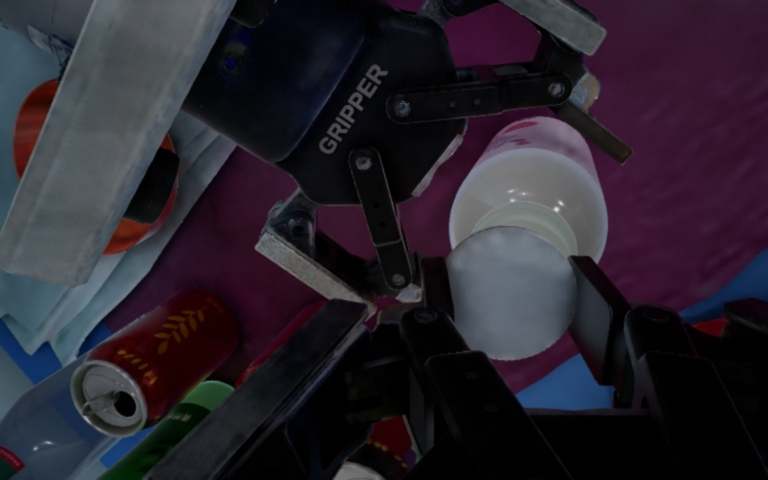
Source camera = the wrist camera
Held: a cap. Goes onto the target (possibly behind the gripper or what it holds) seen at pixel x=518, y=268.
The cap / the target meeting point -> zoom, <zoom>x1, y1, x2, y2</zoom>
<zoom>370, 140, 630, 400</zoom>
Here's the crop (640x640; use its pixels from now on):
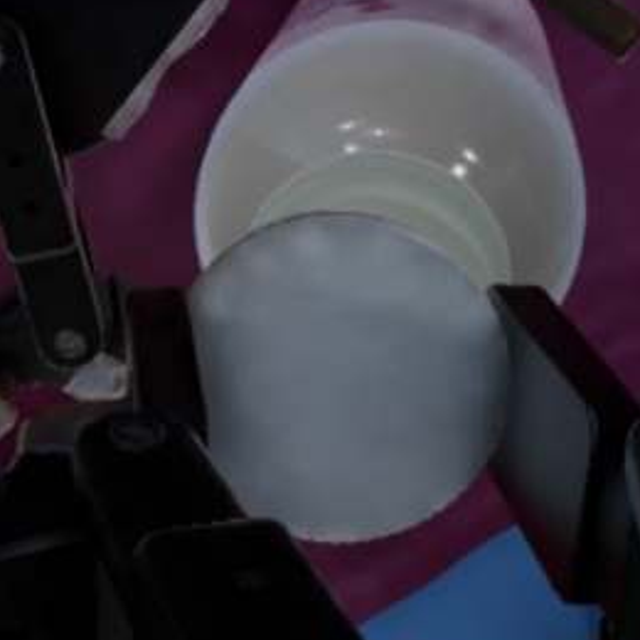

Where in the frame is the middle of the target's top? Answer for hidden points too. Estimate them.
[365, 317]

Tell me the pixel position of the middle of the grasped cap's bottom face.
[328, 362]

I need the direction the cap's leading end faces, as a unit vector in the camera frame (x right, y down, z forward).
[0.06, -0.21, 0.97]

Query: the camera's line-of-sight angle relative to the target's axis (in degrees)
21.0°

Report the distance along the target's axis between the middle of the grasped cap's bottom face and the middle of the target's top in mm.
23.5 mm

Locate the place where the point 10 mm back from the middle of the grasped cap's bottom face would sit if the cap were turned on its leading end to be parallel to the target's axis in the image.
[322, 395]

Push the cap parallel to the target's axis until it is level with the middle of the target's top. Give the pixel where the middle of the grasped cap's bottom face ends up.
[339, 297]

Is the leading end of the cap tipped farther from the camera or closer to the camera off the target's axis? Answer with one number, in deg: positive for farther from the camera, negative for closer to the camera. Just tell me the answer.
7.1

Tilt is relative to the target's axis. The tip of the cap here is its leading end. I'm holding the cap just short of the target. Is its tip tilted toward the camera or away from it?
Away from the camera.

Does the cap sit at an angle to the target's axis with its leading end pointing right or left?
Left

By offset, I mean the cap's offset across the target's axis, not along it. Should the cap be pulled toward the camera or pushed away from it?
pushed

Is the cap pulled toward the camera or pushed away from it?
pulled

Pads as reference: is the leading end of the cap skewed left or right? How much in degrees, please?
Right, 1.8°
